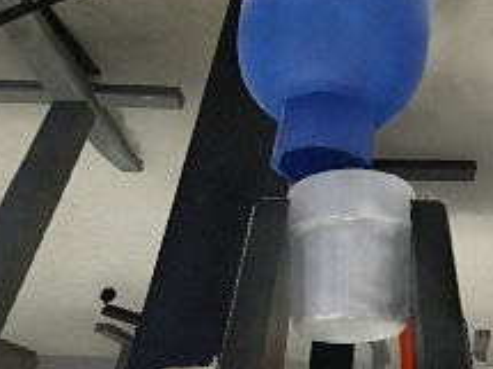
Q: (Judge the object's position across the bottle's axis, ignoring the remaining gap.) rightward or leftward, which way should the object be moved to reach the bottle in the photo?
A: leftward
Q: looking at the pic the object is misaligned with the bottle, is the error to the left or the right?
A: to the right
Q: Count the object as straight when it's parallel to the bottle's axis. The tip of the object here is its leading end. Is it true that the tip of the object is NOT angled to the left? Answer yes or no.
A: no
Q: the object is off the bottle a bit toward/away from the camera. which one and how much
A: away, 4 mm
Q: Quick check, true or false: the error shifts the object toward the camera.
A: False
